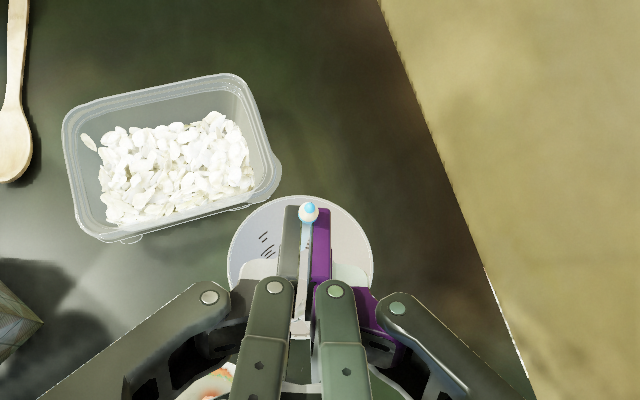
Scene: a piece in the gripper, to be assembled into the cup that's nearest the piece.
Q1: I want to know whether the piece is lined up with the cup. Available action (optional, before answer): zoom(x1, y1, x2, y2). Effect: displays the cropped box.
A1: zoom(170, 120, 450, 400)
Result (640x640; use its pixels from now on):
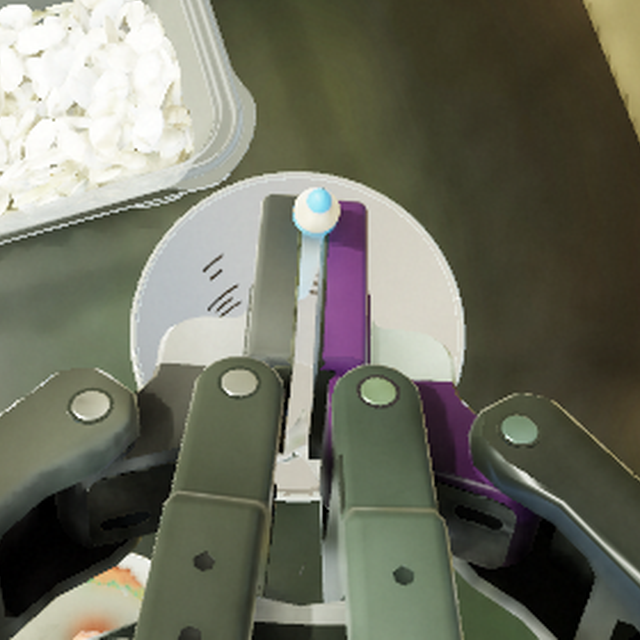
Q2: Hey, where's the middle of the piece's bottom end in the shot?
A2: [297, 288]
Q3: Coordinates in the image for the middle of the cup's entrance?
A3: [299, 327]
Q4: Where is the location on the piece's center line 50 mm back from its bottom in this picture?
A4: [301, 273]
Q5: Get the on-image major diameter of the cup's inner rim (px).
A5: 322 px
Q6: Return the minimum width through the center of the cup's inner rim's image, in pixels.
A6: 313 px
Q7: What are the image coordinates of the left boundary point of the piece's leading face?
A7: [285, 288]
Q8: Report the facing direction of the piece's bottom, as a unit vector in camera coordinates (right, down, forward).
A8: [-0.06, 0.16, 0.98]
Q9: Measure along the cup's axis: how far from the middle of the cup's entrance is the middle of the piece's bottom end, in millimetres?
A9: Can't tell exactly from nearly end-on: about 0 to 31 mm. A side view would help.
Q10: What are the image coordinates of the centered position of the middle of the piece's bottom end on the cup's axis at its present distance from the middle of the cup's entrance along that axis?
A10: [300, 320]
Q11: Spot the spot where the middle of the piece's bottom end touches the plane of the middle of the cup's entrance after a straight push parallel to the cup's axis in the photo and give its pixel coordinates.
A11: [297, 295]
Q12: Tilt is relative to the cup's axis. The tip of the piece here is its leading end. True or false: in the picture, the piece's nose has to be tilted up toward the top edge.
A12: False
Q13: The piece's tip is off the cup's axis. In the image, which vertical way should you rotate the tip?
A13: Down
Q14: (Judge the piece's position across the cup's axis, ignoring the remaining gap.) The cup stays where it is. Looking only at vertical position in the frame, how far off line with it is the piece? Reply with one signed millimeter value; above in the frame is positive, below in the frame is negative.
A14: +10 mm
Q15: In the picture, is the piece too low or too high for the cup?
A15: It's too high in the picture.
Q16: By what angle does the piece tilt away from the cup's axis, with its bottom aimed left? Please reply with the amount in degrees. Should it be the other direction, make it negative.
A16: -1
